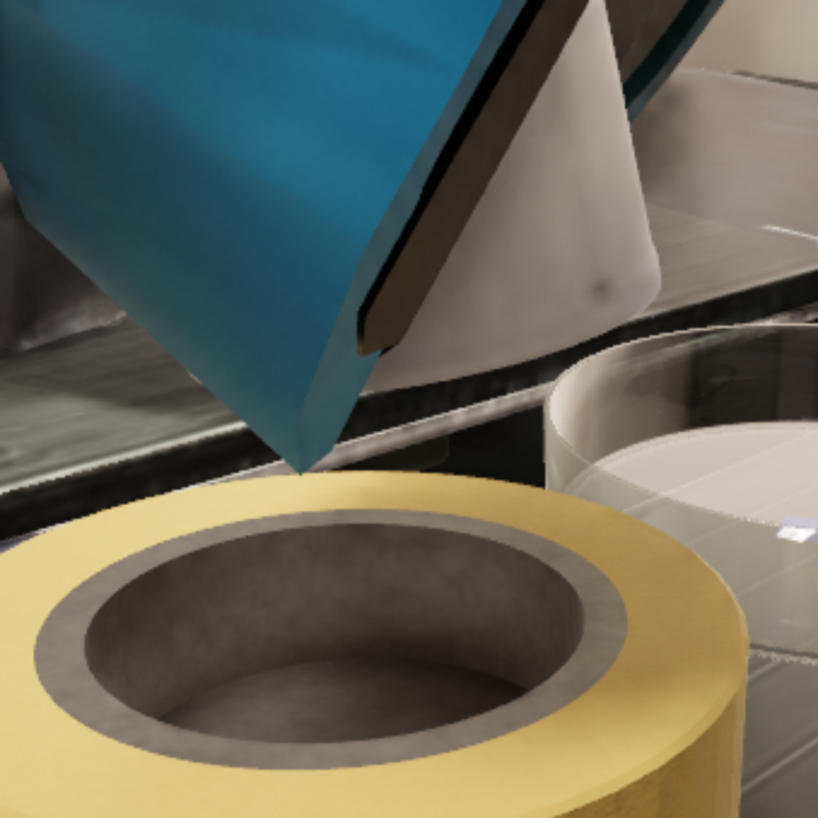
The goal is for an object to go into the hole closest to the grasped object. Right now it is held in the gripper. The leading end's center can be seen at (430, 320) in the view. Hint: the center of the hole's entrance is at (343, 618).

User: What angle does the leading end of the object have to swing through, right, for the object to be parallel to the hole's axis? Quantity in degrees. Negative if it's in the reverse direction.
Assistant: -10

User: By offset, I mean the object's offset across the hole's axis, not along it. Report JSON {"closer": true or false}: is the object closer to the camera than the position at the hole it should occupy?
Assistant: {"closer": false}

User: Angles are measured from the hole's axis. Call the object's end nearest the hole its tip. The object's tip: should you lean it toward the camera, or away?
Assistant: away

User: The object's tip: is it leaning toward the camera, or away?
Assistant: toward
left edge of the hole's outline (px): (86, 631)
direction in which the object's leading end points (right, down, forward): [0.13, 0.91, 0.40]
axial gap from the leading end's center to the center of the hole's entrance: 2.6 cm
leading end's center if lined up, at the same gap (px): (328, 337)
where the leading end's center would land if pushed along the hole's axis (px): (437, 592)
